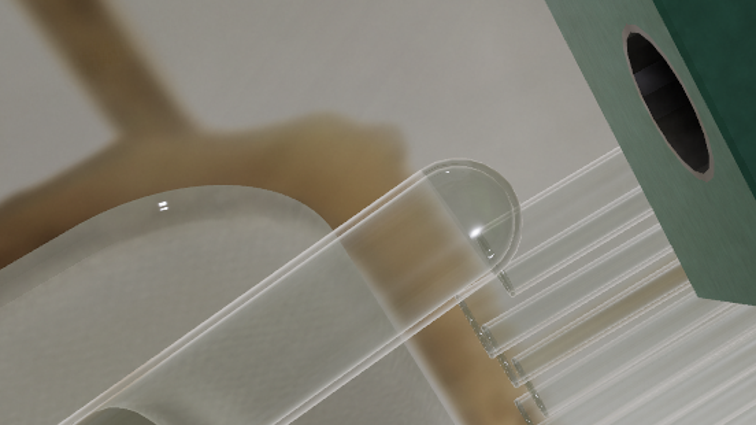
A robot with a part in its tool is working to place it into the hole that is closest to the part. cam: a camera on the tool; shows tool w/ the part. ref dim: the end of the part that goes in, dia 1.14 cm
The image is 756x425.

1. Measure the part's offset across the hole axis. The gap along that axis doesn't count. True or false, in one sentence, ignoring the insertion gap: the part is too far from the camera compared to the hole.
True, it is too far from the camera.

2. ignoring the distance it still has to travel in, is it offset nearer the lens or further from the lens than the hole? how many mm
further from the lens, 3.1 mm

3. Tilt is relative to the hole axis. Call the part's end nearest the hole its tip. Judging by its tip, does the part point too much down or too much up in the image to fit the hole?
up

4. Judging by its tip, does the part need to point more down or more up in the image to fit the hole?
down

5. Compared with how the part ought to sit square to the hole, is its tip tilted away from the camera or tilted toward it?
Toward it

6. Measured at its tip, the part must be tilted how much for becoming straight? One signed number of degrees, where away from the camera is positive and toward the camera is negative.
+4°
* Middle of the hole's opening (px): [667, 103]
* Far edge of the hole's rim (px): [649, 112]
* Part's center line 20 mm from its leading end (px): [322, 318]
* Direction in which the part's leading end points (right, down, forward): [0.82, -0.57, 0.07]
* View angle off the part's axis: 86°
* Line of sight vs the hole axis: 75°
